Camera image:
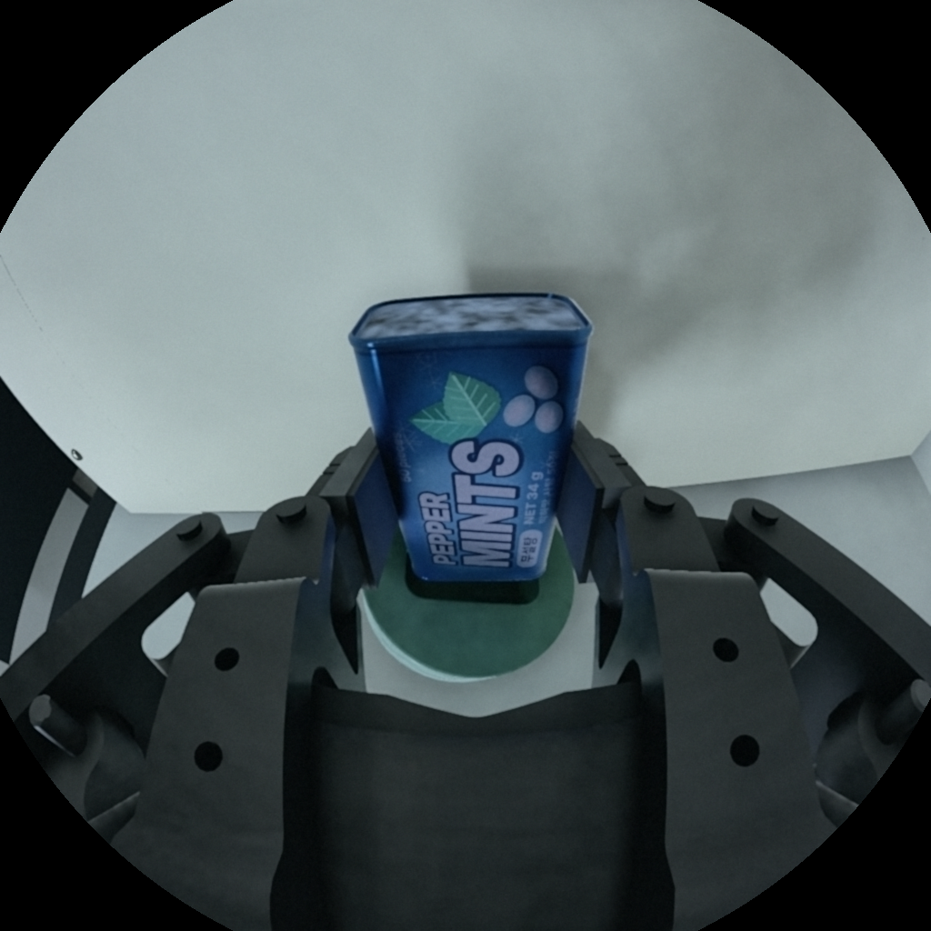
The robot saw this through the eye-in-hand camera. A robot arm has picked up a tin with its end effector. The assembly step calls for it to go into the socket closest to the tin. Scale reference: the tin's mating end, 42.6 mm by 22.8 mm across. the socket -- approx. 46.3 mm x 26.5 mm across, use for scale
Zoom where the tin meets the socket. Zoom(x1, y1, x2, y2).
zoom(390, 240, 800, 650)
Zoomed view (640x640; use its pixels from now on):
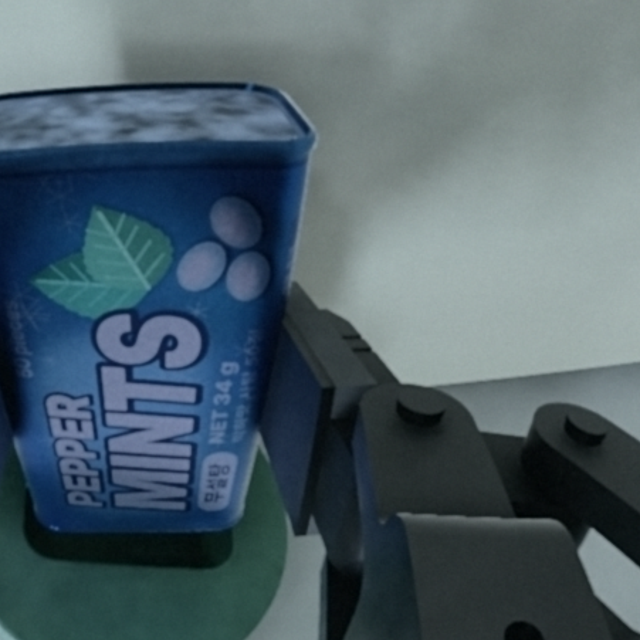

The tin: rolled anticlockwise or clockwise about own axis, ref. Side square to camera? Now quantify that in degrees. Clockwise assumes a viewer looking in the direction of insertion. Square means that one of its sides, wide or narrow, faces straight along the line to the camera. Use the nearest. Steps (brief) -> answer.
Across its leading end, its midline runs from [36, 484] to [239, 482]
Square to the camera, that would run from [36, 484] to [239, 483]
So it's rolled about 0°
Answer: 0°

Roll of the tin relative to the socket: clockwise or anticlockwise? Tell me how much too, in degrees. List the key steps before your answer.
Across its leading end, its midline runs from [36, 484] to [239, 482]
Matched to the socket, that would run from [36, 486] to [239, 480]
So it's rolled about 1° clockwise
Answer: 1° clockwise

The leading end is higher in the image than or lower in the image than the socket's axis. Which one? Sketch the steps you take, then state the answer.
Leading end at [138, 485], socket at [132, 507]
Gap along the axis ≈ 6.8 mm
Pushed straight in, it lands at [130, 497]
Its miss has a component of 9.9 px toward the top of the picture
Scale that way ≈ 4.23 px/mm
Offset = 9.9 / 4.23 = 2.3 mm
Answer: higher

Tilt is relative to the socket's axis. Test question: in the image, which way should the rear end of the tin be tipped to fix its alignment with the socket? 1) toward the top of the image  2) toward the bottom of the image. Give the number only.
2

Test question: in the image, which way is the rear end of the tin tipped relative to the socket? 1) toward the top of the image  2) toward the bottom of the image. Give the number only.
1

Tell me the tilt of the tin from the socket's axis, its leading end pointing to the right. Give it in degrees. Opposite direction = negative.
14

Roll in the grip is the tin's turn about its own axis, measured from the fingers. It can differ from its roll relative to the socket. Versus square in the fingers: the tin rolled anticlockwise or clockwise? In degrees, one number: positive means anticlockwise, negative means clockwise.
-1

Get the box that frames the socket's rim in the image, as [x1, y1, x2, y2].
[20, 441, 235, 569]

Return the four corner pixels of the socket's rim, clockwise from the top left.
[30, 441], [225, 462], [235, 569], [20, 556]

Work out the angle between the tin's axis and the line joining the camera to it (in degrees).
32

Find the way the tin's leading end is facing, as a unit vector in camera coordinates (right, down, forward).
[0.03, 0.72, 0.69]

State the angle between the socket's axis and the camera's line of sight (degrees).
25

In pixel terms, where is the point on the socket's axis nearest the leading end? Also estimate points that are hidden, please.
[140, 495]
